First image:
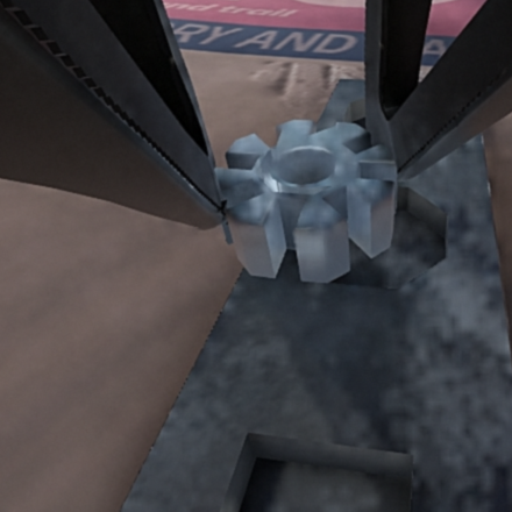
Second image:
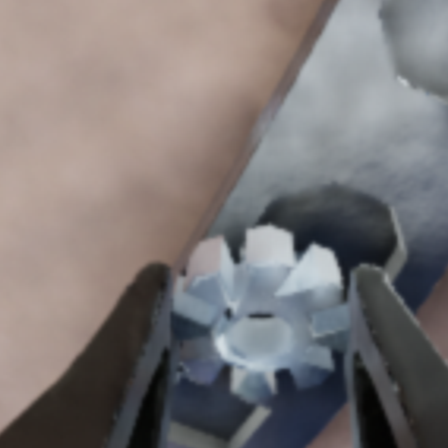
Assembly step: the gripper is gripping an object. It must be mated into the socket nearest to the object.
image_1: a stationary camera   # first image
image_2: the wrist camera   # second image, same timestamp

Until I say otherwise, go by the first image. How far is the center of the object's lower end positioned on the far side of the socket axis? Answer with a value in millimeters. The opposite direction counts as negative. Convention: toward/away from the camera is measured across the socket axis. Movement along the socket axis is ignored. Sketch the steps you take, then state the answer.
The first image: leading end at (312, 217), socket at (372, 228)
The second image: leading end at (260, 297), socket at (325, 257)
Let g be the gap along the axis, d the offset away from the first image's camera, and s the offset to the right in the first image
s ≈ -11.8 mm
In the first image it looks 2.4 mm out along the axis: 0.75 g + 0.66 d + 0.05 s = 2.4
In the second image it looks 4.8 mm out along the axis: 0.51 g - 0.76 d + 0.41 s = 4.8
Solving: g = 9.5 mm, d = -6.3 mm
Final answer: -6.3

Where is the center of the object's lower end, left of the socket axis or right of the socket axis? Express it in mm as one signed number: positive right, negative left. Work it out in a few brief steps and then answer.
Leading end at (312, 217), socket at (372, 228)
Gap along the axis ≈ 9.5 mm
Pushed straight in, it lands at (316, 254)
Its miss has a component of 57.5 px left
Scale that way ≈ 4.89 px/mm
Offset = 57.5 / 4.89 = 11.8 mm
Final answer: -11.8

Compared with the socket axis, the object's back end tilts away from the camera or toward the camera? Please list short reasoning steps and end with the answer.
Leading end at (312, 217)
10 mm back along its center line: (306, 174)
If it were straight, that would be at (306, 172)
The difference has a component of 1.5 px toward the camera
At about 3.22 px/mm, that's 1.5 / 3.22 = 0.5 mm
Its back end leans asin(0.5 / 10) = 3° that way, so its leading end points away from the camera
Final answer: toward
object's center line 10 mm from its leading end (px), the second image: (261, 330)
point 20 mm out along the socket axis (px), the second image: (339, 313)
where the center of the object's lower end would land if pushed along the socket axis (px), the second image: (259, 272)

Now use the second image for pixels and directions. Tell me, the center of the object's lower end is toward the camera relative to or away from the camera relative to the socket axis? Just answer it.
away

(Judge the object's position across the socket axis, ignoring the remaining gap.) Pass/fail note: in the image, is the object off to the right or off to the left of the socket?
Off to the left
